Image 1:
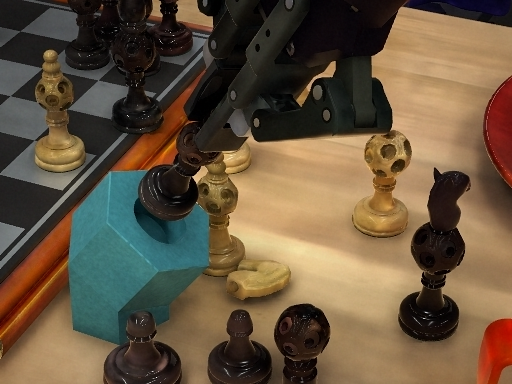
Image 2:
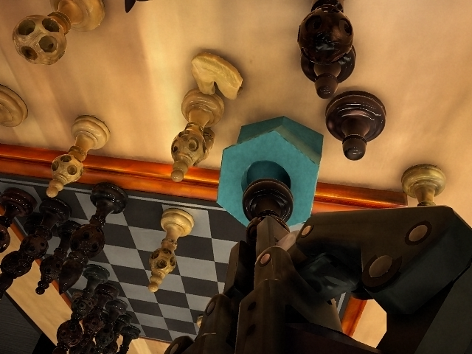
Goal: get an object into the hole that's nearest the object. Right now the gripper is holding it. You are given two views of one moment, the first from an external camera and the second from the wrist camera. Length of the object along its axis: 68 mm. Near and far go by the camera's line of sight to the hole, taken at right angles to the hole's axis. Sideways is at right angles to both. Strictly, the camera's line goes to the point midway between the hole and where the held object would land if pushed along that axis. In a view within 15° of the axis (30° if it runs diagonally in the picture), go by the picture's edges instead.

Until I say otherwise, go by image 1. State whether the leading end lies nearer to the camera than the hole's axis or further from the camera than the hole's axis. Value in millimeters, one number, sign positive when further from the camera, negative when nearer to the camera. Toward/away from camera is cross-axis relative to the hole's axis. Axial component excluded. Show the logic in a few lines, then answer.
Image 1: leading end at [165, 196], hole at [160, 218]
Image 2: leading end at [267, 201], hole at [265, 184]
Let g be the gap along the axis, d the offset away from image 1's camera, and s the offset to the right in image 1
s ≈ -5.2 mm
In image 1 it looks 8.9 mm out along the axis: 0.77 g + 0.64 d = 8.9
In image 2 it looks 6.3 mm across the axis (right is positive): -0.88 d - 0.48 s = 6.3
Solving: g = 15.2 mm, d = -4.3 mm
Answer: -4.3

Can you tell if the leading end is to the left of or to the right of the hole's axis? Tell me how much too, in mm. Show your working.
Leading end at [165, 196], hole at [160, 218]
Gap along the axis ≈ 15.3 mm
Pushed straight in, it lands at [148, 215]
Its miss has a component of 10.8 px to the left
Scale that way ≈ 2.1 px/mm
Offset = 10.8 / 2.1 = 5.1 mm
Answer: 5.1 mm left

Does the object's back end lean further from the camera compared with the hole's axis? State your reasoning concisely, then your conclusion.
If it were straight, the object would be seen about 51° from end-on
It's seen about 41° from end-on
Its back end leans 51 - 41 = 10° nearer to the camera, so its leading end points further from the camera
Answer: no

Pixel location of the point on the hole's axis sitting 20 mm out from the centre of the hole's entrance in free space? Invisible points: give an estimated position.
[182, 194]

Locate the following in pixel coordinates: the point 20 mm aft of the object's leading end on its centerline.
[180, 172]

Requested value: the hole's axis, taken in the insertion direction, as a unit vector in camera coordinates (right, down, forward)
[-0.57, 0.57, 0.59]

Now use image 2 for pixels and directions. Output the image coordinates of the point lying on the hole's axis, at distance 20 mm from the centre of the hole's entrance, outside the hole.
[259, 192]

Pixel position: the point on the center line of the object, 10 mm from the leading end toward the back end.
[267, 208]

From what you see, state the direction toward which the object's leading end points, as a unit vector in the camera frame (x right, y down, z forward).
[0.07, -0.34, 0.94]

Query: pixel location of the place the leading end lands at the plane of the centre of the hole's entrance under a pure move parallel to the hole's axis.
[271, 194]

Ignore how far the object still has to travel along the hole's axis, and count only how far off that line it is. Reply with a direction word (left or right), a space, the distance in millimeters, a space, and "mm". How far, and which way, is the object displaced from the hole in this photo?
right 3.7 mm
